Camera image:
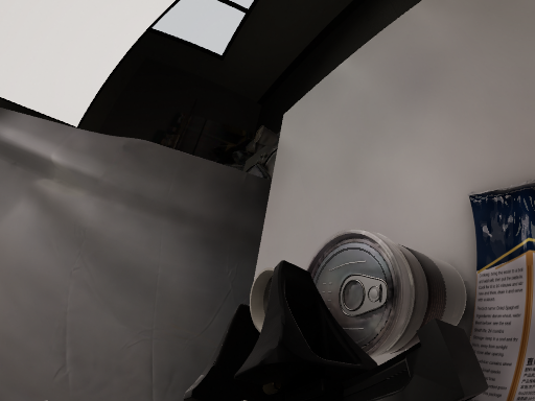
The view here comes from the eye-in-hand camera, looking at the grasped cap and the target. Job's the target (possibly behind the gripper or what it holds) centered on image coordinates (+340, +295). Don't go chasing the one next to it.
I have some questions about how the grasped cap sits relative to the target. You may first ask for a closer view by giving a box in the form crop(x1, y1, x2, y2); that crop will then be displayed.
crop(170, 121, 450, 401)
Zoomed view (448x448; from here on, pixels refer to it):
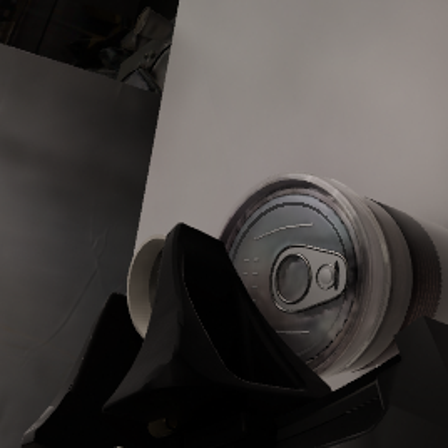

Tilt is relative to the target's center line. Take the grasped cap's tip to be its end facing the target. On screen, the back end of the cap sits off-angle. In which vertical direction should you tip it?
Up

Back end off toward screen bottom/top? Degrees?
Toward screen bottom, 6°

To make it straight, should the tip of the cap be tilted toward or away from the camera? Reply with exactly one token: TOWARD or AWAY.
TOWARD

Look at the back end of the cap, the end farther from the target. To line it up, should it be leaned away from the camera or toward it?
Away

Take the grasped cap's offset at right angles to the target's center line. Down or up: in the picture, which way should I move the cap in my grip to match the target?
up

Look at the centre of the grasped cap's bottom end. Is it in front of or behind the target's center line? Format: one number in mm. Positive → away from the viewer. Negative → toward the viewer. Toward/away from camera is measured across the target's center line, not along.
+32.0

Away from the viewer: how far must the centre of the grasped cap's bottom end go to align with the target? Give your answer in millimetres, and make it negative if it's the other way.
-32.0

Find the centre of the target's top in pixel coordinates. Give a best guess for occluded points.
(271, 278)

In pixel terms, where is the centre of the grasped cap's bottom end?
(180, 289)

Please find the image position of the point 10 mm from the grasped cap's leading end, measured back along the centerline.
(158, 289)

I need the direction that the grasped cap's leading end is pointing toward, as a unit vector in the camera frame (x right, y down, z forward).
[0.81, 0.25, 0.53]

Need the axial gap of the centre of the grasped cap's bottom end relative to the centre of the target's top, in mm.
14.0

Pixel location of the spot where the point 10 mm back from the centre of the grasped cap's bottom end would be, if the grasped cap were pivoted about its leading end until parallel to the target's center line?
(156, 286)

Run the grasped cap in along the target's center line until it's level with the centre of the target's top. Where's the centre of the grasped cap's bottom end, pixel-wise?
(210, 292)
